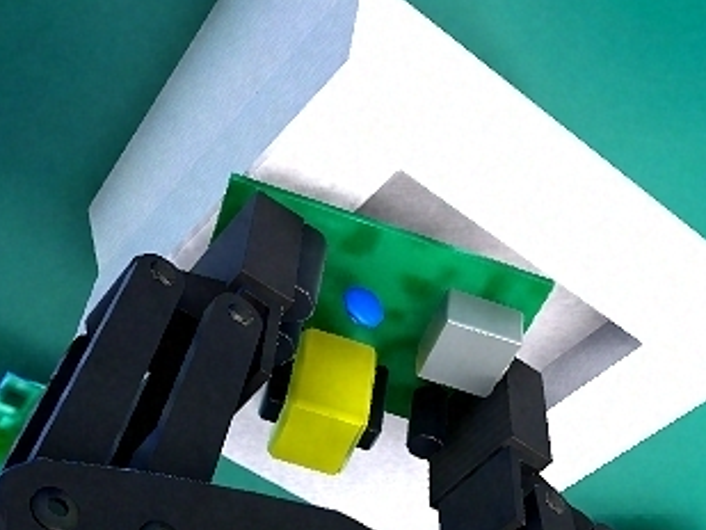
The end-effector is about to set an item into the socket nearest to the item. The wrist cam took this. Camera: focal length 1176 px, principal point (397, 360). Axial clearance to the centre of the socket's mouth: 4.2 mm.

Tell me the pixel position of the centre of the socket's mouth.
(445, 328)
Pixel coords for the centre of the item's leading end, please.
(358, 312)
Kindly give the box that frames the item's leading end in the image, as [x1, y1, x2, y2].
[178, 170, 555, 430]
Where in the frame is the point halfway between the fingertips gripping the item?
(369, 330)
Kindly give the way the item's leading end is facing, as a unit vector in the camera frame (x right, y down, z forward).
[0.09, -0.71, 0.70]
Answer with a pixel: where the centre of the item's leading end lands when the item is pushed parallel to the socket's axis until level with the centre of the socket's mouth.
(360, 293)
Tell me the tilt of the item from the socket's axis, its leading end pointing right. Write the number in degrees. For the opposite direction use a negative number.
1
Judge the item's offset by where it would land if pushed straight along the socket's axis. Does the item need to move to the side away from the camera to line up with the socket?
Yes
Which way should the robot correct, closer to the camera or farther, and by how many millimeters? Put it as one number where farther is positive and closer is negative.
+5.6 mm
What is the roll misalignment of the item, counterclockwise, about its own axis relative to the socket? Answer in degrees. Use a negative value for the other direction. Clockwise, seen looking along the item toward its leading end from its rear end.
20
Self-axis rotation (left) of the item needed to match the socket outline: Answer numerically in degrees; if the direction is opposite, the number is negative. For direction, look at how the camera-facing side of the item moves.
-20
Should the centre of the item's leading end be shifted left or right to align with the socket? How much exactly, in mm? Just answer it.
right, 13.5 mm
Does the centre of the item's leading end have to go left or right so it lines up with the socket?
right
